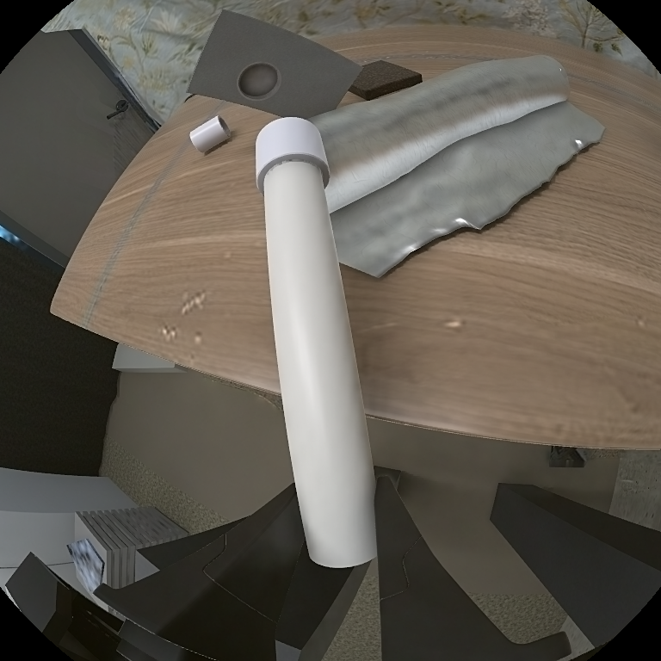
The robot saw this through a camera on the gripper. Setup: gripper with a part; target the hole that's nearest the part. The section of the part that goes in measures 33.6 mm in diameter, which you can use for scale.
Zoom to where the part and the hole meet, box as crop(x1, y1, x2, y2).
crop(90, 0, 500, 410)
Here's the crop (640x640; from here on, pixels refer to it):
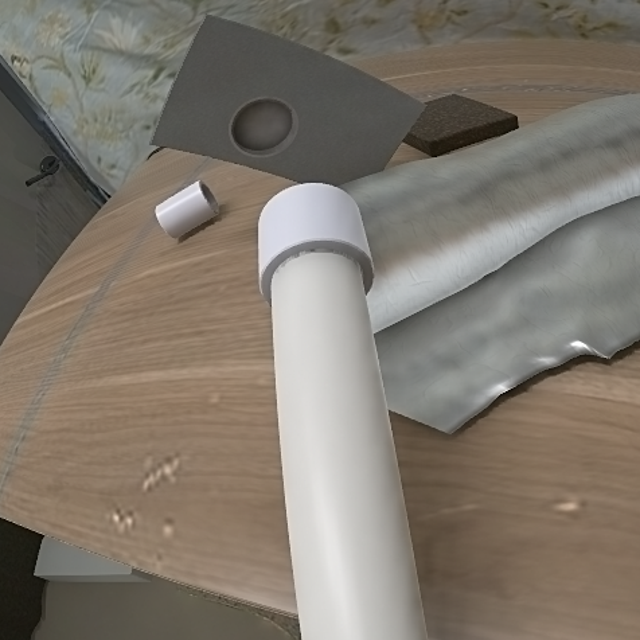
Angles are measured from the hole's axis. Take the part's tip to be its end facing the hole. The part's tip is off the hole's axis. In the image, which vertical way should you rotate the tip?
Down
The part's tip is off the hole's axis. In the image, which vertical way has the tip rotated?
Up
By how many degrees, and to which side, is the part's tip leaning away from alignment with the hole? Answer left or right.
8 degrees, right
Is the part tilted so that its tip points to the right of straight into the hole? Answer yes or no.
yes
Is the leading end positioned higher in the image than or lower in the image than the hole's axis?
Lower
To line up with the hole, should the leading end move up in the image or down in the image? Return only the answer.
Up
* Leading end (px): (309, 222)
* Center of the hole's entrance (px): (263, 127)
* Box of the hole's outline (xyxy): [231, 98, 295, 155]
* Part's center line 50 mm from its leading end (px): (323, 333)
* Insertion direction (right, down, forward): [-0.30, -0.85, 0.42]
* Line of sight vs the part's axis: 37°
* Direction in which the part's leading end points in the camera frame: [-0.15, -0.96, 0.25]
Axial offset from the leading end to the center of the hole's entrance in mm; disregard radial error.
Unclear when looking along the axis: probably 110 to 138 mm. A look from the side would help.
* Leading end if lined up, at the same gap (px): (306, 200)
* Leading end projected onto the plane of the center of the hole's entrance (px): (266, 141)
